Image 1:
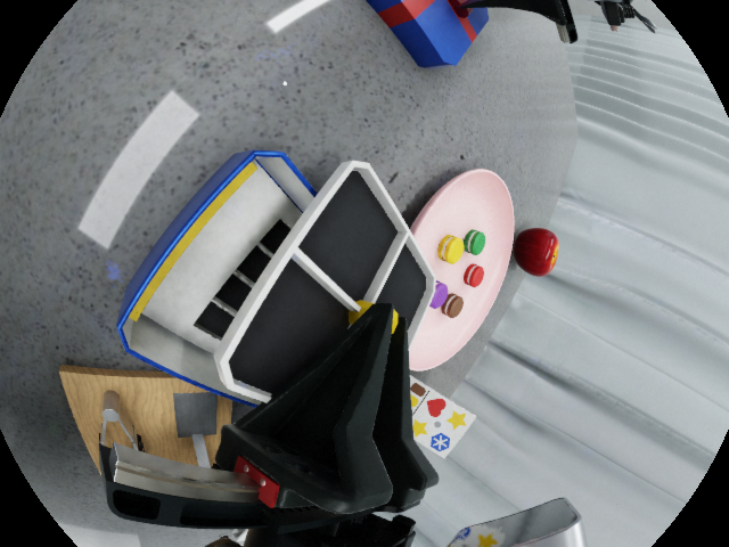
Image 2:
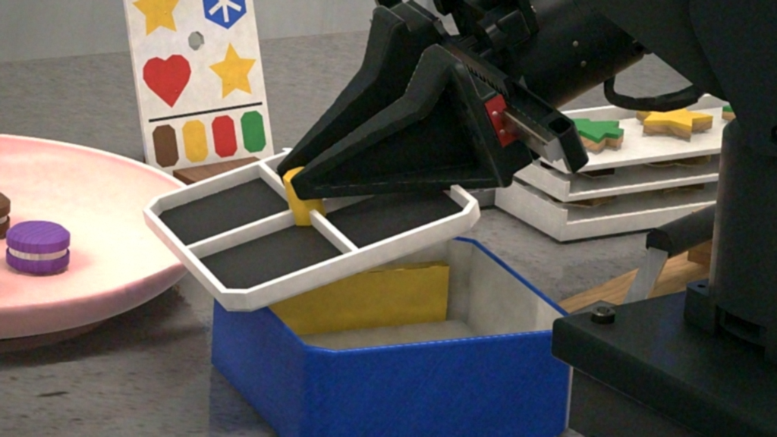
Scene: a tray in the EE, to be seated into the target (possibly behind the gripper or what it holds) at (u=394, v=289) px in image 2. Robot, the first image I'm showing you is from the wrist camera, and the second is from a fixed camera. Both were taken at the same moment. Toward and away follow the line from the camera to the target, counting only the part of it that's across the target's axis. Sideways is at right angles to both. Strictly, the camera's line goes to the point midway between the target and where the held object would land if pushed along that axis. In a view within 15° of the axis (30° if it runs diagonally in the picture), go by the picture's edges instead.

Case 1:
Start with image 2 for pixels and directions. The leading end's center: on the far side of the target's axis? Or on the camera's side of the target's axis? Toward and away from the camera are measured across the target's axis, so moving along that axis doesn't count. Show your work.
Image 2: leading end at (310, 224), target at (394, 289)
Image 1: leading end at (353, 312), target at (268, 311)
Let g be the gap along the axis, d the offset away from image 2's camera, and s the offset to the right in image 2
s ≈ -35.3 mm
In image 2 it looks 24.1 mm out along the axis: 0.94 g + 0.34 d + 0.01 s = 24.1
In image 1 it looks 25.8 mm out along the axis: 0.57 g + 0.82 d - 0.1 s = 25.8
Solving: g = 21.6 mm, d = 12.1 mm
=> far side
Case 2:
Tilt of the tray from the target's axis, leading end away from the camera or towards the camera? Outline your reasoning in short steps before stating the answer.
Leading end at (310, 224)
10 mm back along its center line: (305, 202)
If it were straight, that would be at (311, 201)
The difference has a component of 1.0 px towards the camera
At about 0.79 px/mm, that's 1.0 / 0.79 = 1.3 mm
Its tail end leans asin(1.3 / 10) = 7° that way, so its leading end points away from the camera
=> away
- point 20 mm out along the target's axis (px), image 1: (283, 331)
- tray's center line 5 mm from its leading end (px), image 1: (360, 314)
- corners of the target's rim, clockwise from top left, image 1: (271, 141), (386, 284), (278, 413), (113, 341)
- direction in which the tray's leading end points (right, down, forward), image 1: [-0.75, -0.12, 0.65]
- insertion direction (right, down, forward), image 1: [-0.61, -0.35, 0.71]
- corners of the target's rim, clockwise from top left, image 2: (214, 254), (465, 233), (582, 326), (314, 352)
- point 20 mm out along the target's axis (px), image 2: (397, 242)
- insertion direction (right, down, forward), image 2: [-0.06, 0.94, 0.32]
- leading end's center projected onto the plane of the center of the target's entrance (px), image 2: (308, 273)
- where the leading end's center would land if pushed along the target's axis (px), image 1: (331, 295)
